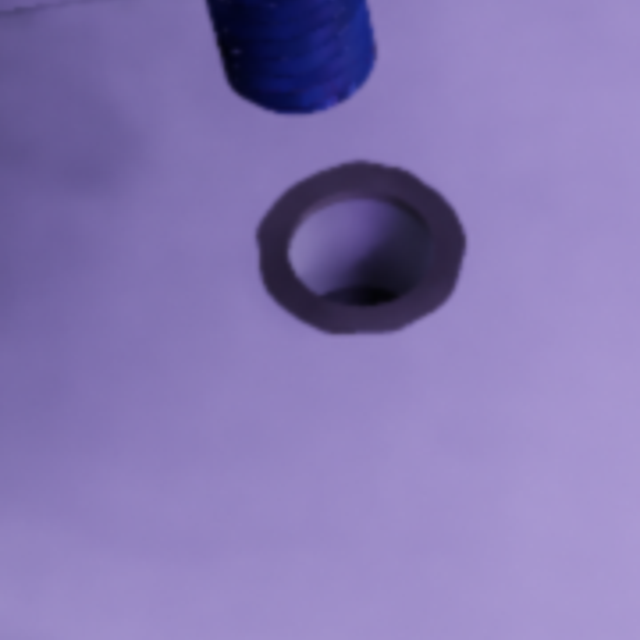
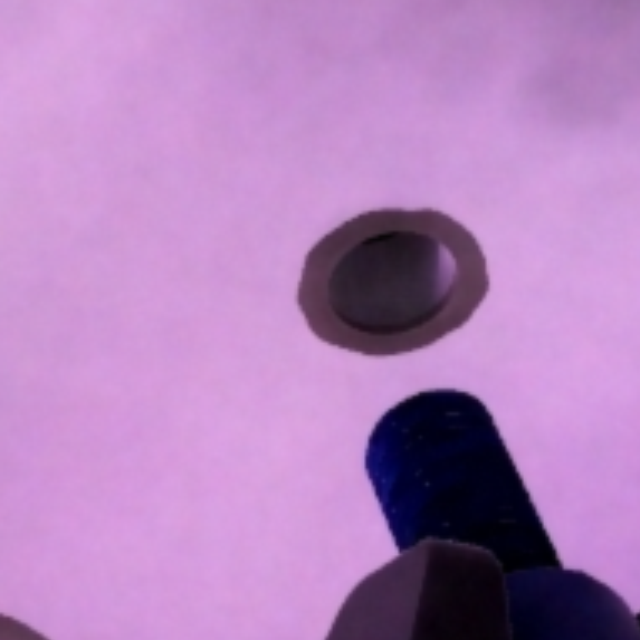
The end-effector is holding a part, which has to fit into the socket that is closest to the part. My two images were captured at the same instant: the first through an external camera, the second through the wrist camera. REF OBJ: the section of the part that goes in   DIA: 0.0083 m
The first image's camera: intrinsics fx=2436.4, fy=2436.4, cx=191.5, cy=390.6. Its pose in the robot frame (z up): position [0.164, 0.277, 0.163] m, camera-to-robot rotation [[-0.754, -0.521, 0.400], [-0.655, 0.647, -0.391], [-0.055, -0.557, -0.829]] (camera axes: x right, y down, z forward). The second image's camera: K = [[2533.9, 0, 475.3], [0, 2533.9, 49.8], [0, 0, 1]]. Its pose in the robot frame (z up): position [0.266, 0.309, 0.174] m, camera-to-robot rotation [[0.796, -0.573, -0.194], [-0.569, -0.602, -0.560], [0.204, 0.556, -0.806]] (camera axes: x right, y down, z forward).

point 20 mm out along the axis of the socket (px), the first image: (362, 21)
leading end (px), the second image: (428, 440)
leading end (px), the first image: (301, 63)
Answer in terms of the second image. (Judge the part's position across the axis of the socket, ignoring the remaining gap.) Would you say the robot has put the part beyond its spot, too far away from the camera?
No
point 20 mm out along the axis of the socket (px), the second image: (451, 492)
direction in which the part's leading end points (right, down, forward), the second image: [-0.25, -0.44, 0.86]
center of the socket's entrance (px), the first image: (361, 247)
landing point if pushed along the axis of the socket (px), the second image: (373, 242)
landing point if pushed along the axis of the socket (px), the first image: (306, 277)
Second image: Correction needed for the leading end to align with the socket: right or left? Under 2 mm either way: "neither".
neither
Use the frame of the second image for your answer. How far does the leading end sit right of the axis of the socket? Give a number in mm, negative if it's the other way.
-0.5
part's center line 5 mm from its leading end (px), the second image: (447, 489)
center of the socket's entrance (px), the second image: (392, 283)
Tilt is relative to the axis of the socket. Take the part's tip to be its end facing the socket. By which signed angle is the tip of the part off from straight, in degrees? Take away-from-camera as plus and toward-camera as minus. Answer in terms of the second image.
+6.9°
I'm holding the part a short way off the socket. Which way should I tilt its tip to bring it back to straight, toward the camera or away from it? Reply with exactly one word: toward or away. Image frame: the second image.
toward
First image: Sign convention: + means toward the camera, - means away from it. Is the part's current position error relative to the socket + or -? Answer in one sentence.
The error is +.
